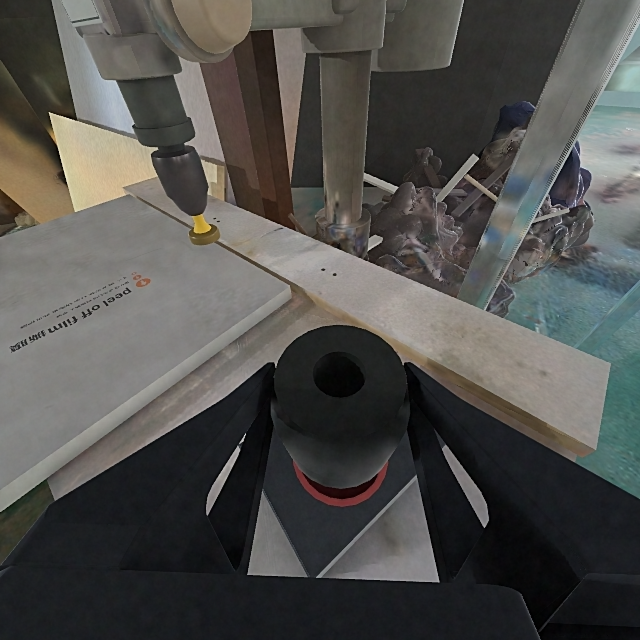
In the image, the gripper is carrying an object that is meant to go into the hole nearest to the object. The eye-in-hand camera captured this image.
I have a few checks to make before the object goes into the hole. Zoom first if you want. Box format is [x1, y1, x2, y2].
[150, 330, 420, 600]
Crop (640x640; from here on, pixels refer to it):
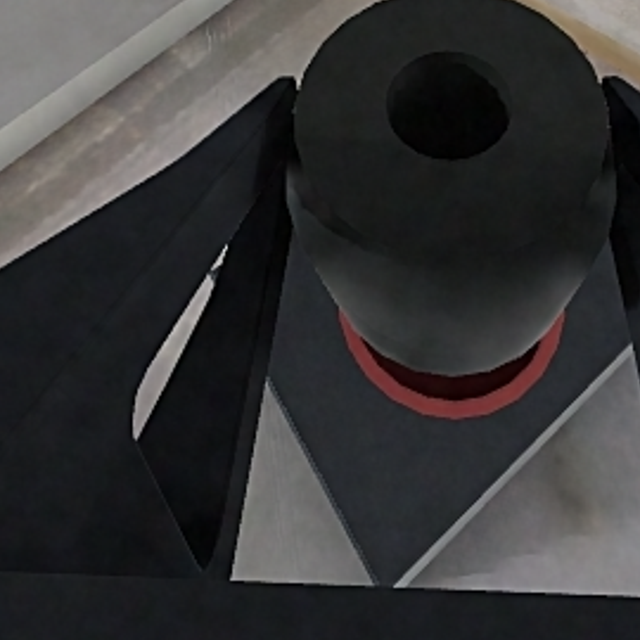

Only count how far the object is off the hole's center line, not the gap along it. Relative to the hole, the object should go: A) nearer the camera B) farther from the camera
B

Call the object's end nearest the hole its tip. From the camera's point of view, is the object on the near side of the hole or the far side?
The near side.
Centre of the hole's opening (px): [450, 285]
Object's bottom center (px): [447, 233]
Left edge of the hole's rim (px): [351, 279]
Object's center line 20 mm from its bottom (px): [448, 186]
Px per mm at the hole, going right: 3.8
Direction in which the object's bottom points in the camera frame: [0.05, 0.69, 0.72]
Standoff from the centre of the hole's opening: 55.0 mm
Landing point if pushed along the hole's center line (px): [446, 322]
